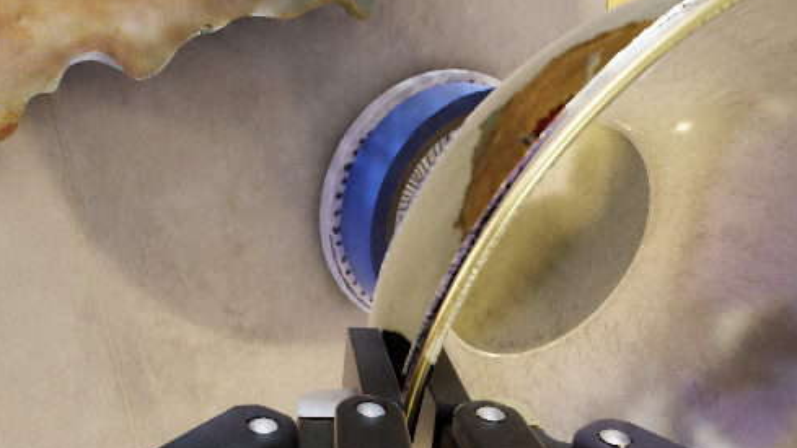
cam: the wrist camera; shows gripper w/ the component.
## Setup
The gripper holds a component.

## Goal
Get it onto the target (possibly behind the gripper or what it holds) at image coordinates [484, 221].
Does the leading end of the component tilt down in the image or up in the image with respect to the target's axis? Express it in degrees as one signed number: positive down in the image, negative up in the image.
-7
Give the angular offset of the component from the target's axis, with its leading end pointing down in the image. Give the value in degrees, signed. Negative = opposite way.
-7
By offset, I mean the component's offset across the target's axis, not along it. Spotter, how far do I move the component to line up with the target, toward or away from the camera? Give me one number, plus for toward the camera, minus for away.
-4.6 mm
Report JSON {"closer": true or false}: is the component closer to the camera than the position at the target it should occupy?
{"closer": true}
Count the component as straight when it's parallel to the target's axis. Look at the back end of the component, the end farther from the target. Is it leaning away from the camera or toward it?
Away
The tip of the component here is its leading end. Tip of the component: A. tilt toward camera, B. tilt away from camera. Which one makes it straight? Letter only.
B
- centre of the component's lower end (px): (545, 244)
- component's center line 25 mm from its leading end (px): (600, 279)
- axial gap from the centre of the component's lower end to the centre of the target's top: 37.4 mm
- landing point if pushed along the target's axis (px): (475, 216)
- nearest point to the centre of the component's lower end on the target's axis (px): (554, 250)
